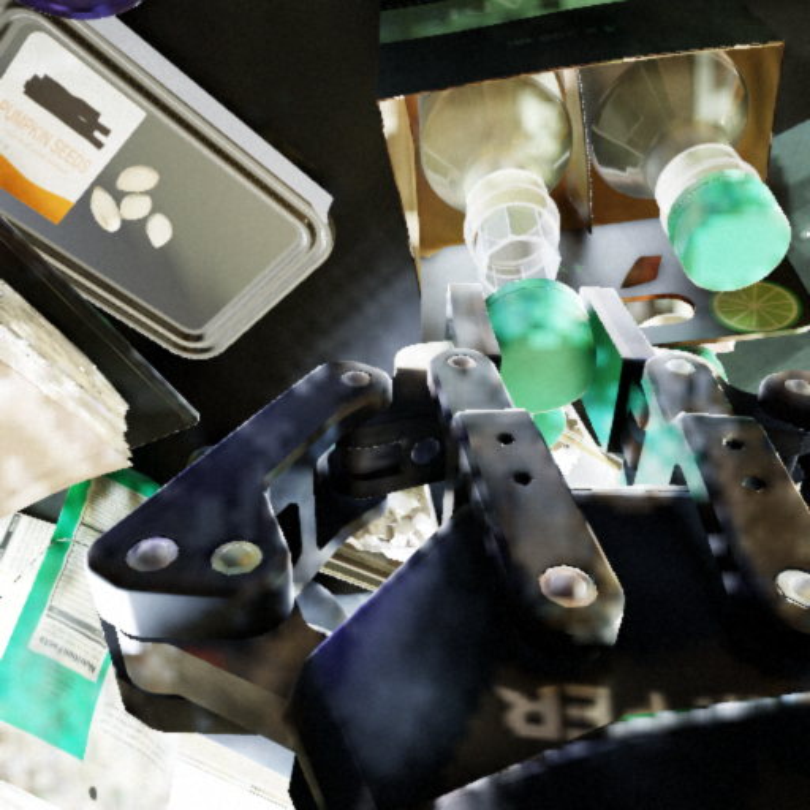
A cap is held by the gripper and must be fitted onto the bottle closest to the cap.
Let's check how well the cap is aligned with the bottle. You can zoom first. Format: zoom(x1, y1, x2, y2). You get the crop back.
zoom(410, 130, 670, 390)
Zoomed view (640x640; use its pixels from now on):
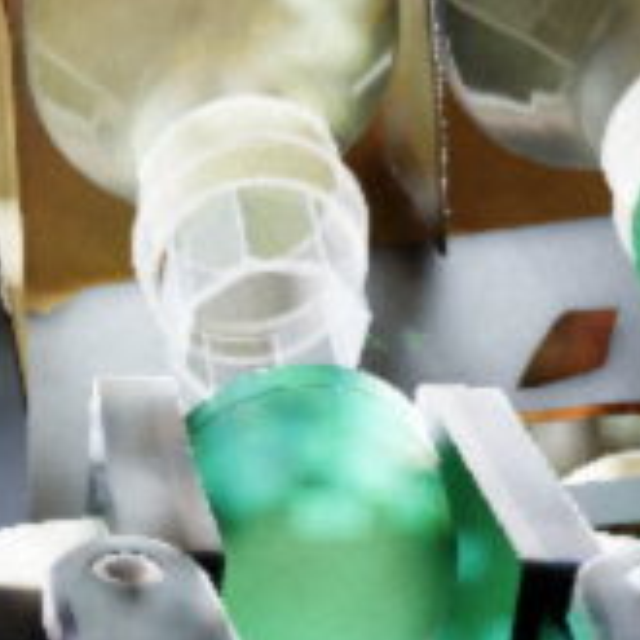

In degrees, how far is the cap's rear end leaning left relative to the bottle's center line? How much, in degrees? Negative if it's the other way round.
+0.2

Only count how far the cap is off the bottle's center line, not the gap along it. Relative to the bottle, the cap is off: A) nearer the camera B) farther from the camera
A

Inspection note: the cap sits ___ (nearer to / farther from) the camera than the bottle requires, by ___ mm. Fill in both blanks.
Nearer to, 2 mm

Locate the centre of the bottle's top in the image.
(269, 341)

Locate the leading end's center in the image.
(293, 471)

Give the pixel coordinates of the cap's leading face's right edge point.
(429, 444)

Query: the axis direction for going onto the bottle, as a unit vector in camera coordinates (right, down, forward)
[0.00, -0.71, 0.70]

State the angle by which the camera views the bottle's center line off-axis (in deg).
35.8

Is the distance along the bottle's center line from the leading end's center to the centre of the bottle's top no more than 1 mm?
No

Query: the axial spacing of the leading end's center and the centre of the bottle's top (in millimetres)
24

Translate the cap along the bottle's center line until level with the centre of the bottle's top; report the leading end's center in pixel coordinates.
(264, 323)
